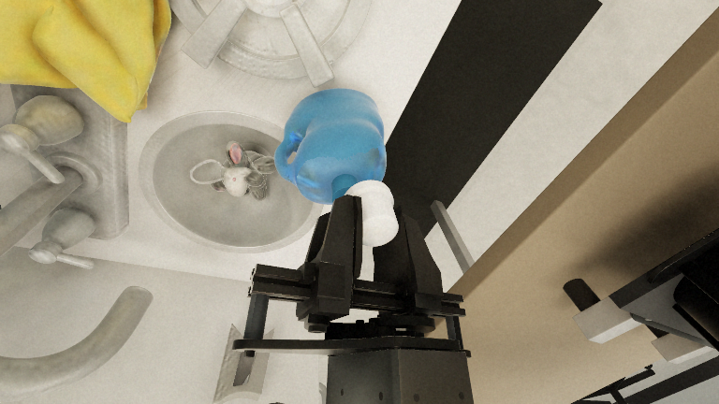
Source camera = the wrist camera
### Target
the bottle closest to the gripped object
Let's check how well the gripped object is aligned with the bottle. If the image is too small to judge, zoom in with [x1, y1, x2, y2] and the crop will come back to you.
[310, 160, 430, 280]
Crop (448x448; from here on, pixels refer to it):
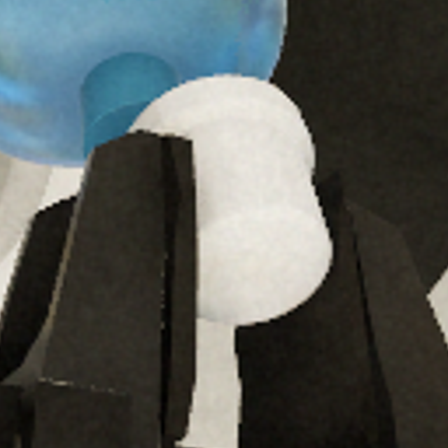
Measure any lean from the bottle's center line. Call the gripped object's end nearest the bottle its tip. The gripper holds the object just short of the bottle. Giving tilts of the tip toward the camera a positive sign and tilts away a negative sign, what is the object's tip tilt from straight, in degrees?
+2°
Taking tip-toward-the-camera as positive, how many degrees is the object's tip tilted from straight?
2 degrees
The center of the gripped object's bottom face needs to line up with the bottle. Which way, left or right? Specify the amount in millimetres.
9.9 mm left
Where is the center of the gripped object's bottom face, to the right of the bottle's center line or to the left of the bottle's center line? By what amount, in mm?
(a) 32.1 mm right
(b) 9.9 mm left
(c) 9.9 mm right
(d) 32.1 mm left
c
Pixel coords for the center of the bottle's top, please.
(139, 148)
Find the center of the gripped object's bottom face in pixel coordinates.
(213, 149)
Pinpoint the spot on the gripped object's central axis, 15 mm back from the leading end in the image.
(237, 224)
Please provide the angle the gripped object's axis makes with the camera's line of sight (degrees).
41
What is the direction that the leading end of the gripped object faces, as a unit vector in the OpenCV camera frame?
[-0.19, -0.63, 0.75]
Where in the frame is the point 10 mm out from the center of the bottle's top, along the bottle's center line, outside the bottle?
(145, 194)
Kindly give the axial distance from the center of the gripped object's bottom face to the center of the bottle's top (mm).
2.3
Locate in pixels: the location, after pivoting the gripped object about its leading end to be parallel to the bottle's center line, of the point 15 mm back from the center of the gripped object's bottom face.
(229, 222)
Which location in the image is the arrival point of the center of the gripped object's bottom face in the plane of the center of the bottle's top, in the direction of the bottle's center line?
(210, 139)
